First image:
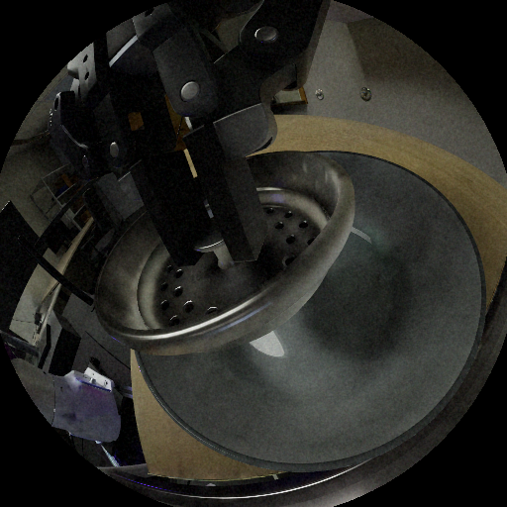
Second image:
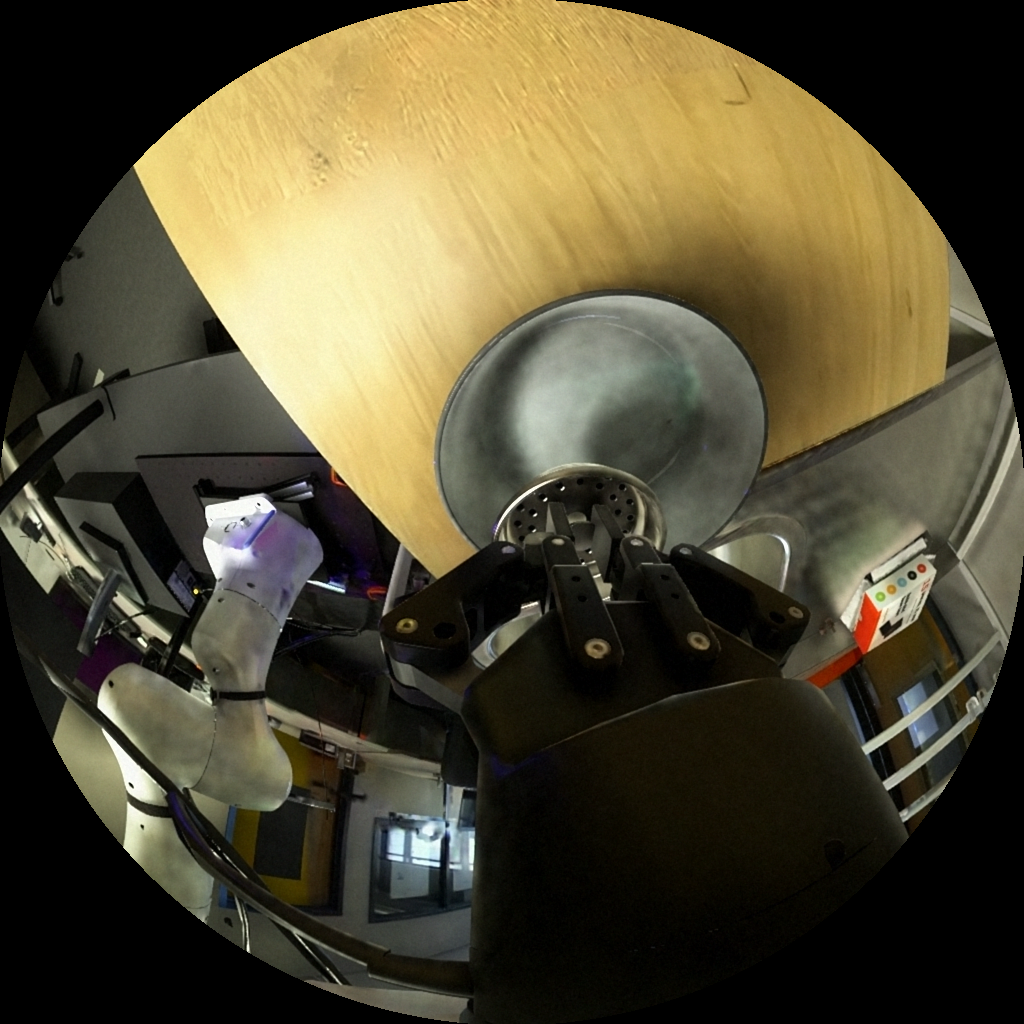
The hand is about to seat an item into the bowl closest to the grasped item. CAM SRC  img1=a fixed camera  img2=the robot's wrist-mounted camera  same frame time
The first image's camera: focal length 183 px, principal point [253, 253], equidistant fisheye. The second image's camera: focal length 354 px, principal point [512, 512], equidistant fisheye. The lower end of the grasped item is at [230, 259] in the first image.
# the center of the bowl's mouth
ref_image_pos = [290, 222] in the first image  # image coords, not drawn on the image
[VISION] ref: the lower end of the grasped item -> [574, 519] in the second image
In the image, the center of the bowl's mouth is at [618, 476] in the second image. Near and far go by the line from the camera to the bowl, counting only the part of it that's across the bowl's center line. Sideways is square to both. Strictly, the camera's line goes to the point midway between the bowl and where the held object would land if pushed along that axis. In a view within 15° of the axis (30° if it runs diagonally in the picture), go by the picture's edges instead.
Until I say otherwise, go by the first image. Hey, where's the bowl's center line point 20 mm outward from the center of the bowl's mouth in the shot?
[279, 182]
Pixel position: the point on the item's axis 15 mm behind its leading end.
[210, 226]
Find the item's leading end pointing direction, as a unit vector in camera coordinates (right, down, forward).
[0.33, 0.70, 0.64]
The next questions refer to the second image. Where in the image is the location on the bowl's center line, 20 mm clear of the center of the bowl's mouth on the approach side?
[630, 501]
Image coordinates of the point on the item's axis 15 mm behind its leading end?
[579, 538]
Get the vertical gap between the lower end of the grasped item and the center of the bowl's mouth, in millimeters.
6.5
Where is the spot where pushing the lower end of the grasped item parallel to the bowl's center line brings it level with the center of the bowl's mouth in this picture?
[572, 511]
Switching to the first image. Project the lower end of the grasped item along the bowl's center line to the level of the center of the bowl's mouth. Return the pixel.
[237, 269]
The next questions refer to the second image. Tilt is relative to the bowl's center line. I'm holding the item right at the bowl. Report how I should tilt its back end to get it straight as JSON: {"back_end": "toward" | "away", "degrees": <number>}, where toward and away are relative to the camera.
{"back_end": "away", "degrees": 5}
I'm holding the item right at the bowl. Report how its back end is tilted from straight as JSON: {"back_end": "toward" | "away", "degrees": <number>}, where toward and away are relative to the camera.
{"back_end": "toward", "degrees": 5}
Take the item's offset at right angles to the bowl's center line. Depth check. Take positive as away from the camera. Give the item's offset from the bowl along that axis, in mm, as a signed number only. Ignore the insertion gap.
+12.1
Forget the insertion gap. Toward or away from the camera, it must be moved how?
Toward the camera
